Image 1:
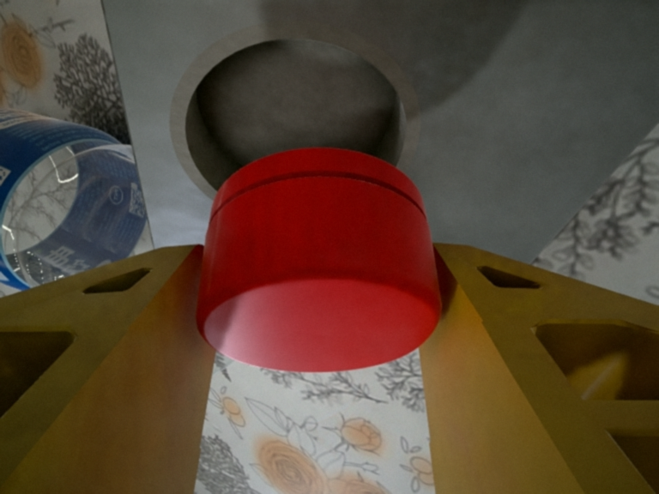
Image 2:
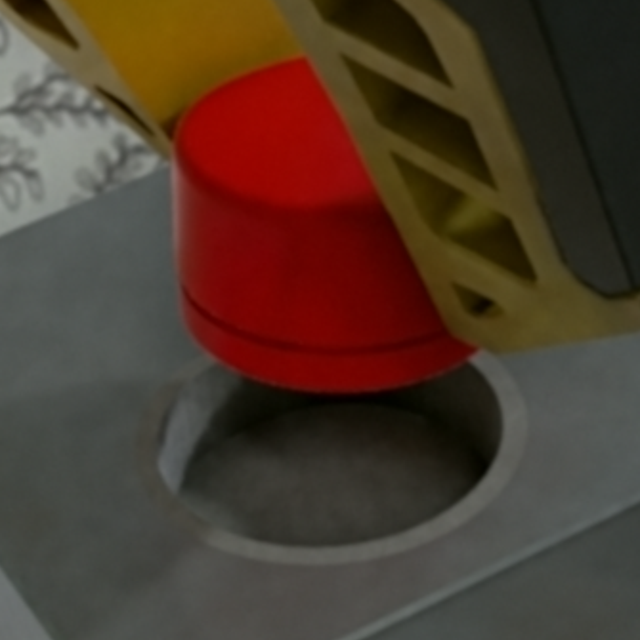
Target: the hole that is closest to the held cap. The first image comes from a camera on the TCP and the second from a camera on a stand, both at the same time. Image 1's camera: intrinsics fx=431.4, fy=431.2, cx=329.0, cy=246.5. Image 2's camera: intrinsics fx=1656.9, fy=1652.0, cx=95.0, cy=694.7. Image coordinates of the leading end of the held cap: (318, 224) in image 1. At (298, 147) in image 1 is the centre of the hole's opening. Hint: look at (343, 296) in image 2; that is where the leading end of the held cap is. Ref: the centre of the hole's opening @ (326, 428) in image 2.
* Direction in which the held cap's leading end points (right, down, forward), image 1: [-0.03, -0.83, 0.56]
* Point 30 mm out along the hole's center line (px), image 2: (306, 137)
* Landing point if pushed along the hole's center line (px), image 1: (317, 173)
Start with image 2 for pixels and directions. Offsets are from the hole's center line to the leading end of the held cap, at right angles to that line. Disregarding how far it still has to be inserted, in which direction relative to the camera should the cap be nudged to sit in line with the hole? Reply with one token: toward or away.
toward
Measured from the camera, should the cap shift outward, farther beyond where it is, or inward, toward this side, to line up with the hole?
Inward
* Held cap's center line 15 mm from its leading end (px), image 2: (346, 142)
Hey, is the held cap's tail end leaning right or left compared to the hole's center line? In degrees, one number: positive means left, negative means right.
-4
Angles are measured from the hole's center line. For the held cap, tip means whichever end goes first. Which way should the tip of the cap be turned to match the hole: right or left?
Right
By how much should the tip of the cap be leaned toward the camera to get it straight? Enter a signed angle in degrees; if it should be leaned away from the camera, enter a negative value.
-3°
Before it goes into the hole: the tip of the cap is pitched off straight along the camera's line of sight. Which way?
Toward the lens
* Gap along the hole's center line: 0.0107 m
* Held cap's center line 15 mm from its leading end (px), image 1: (320, 322)
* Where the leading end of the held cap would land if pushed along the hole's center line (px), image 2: (349, 390)
